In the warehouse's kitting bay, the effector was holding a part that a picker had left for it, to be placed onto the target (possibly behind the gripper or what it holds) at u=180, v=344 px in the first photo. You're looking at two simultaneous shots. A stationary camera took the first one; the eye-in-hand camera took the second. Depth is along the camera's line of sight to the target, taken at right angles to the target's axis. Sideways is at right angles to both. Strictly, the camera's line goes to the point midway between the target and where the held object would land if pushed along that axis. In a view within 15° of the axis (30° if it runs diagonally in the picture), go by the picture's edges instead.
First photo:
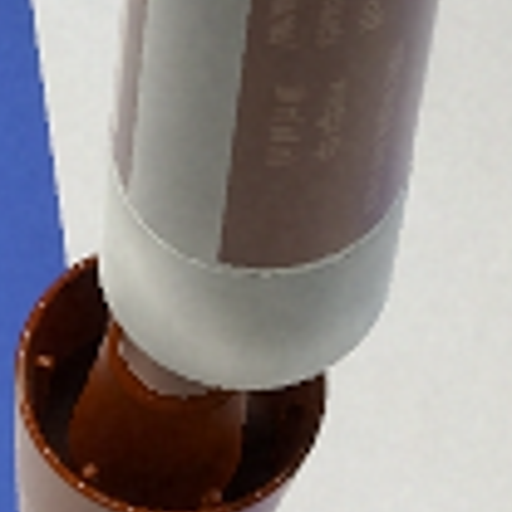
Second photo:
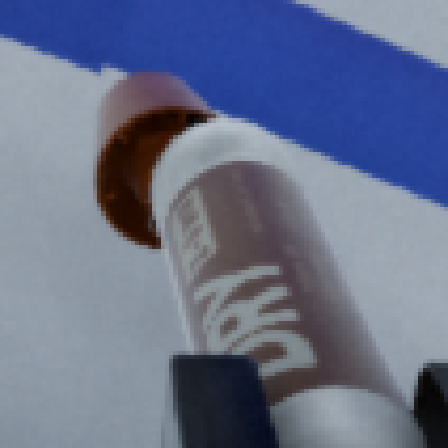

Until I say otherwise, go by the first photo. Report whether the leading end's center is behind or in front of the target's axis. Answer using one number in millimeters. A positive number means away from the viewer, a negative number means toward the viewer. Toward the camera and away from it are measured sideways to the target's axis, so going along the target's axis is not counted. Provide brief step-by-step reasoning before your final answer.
The first photo: leading end at (245, 258), target at (180, 344)
The second photo: leading end at (222, 188), target at (175, 193)
Let g be the gap along the axis, d the offset away from the first photo's camera, and s the offset to the right in the first photo
s ≈ 2.3 mm
In the first photo it looks 6.0 mm out along the axis: 0.42 g + 0.91 d - 0.01 s = 6.0
In the second photo it looks 1.5 mm out along the axis: 0.37 g - 0.35 d + 0.86 s = 1.5
Solving: g = 3.5 mm, d = 5.0 mm
=> +5.0
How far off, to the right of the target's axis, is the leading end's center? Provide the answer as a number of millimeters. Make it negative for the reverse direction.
+2.3
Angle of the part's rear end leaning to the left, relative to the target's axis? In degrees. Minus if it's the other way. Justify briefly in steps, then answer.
Leading end at (245, 258)
30 mm back along its center line: (275, 34)
If it were straight, that would be at (307, 39)
The difference has a component of 32.5 px to the left
At about 17.84 px/mm, that's 32.5 / 17.84 = 1.8 mm
Its rear end leans asin(1.8 / 30) = 3° that way, so its leading end points to the right
=> +3
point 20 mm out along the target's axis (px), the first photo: (218, 205)
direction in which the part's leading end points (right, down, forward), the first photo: [-0.01, 0.39, 0.92]
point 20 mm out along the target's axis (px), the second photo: (199, 253)
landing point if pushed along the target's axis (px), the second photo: (218, 179)
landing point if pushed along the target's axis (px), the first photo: (238, 281)
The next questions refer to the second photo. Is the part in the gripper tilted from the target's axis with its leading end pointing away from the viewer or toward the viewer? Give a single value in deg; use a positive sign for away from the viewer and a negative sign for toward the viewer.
+3
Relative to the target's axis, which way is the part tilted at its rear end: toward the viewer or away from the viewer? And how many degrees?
3 degrees toward
